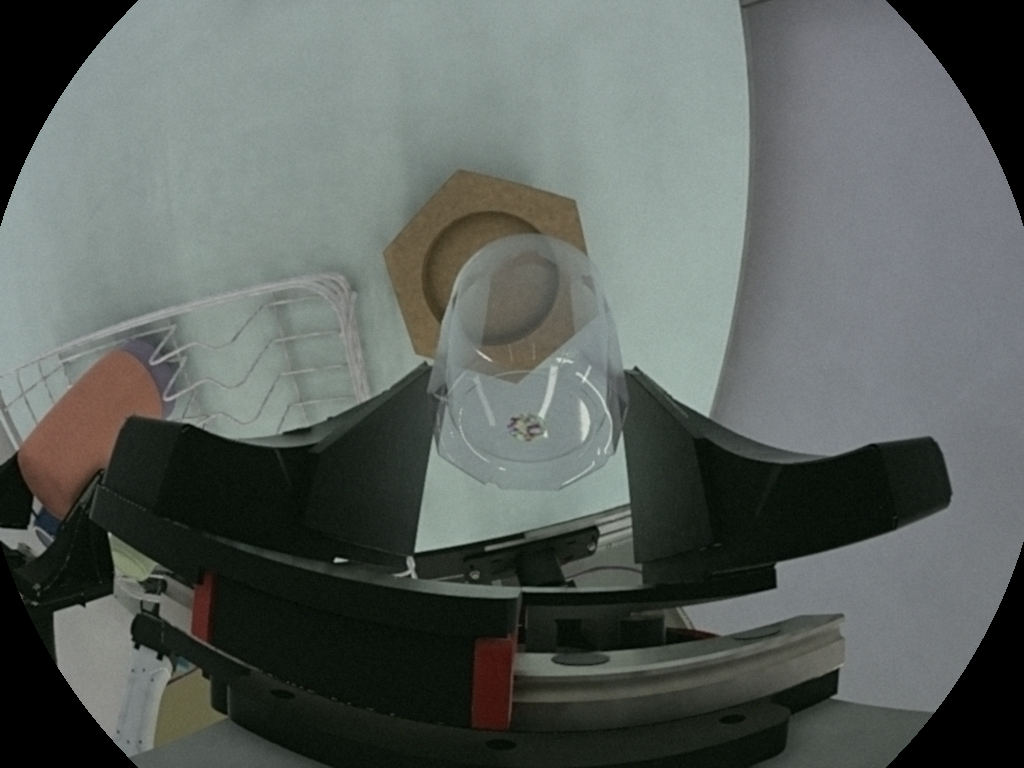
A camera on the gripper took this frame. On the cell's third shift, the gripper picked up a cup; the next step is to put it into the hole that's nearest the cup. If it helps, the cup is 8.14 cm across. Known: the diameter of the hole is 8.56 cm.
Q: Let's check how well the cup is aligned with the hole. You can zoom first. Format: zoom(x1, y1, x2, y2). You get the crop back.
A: zoom(350, 150, 690, 490)
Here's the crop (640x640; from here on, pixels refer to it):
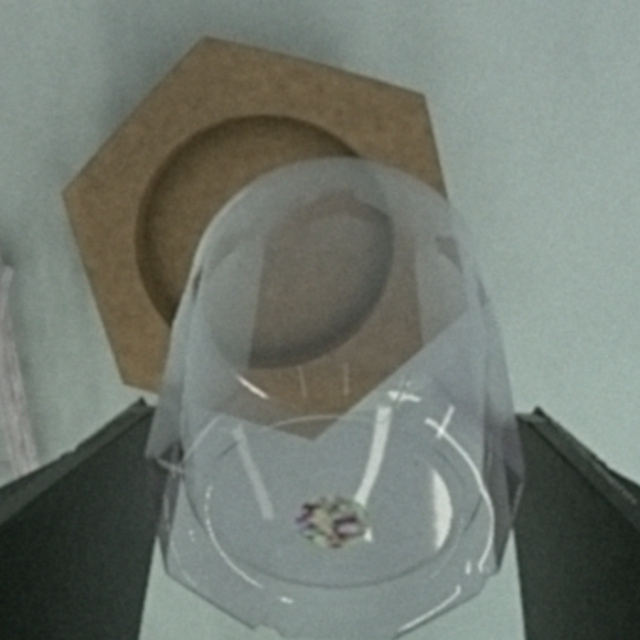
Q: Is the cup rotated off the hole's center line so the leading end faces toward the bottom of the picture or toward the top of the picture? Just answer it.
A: up
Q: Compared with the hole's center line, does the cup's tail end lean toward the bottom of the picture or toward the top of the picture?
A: down
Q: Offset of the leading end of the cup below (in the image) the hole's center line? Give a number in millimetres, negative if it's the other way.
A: 9.3
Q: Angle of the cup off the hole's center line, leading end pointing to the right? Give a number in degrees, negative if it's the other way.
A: -1
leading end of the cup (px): (339, 298)
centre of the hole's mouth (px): (260, 245)
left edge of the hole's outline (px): (134, 247)
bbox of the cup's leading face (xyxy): [193, 156, 484, 417]
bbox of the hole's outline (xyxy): [134, 113, 393, 369]
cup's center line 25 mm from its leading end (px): (337, 343)
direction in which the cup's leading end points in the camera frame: [0.06, -0.61, 0.79]
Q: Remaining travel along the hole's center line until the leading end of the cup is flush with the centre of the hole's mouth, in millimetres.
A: Hard to tell from nearly end-on: about 19 to 43 mm. A side view would help.
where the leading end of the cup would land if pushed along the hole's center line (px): (342, 274)
